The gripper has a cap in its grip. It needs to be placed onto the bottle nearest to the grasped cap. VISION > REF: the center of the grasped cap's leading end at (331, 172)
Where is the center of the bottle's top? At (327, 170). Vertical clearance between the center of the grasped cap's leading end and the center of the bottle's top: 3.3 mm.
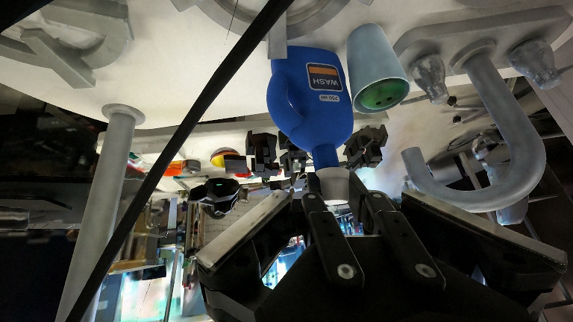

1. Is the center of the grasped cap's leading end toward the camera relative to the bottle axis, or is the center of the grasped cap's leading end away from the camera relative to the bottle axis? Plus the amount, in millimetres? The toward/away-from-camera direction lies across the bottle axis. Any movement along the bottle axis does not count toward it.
Unclear from this view: somewhere between 5.0 mm toward and 5.0 mm away. I'd look again from closer, or from another side.
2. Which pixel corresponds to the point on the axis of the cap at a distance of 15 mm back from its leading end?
(333, 191)
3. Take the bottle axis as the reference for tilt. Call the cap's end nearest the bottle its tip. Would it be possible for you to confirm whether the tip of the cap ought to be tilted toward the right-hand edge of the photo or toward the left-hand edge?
It ought to be tilted toward the left-hand edge.
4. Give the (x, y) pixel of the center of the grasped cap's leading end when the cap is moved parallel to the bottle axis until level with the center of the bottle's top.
(331, 168)
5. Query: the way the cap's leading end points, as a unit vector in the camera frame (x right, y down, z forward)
[0.01, -0.94, 0.35]
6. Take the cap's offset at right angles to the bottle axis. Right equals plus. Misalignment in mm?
2.8 mm
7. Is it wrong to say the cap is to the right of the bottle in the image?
No
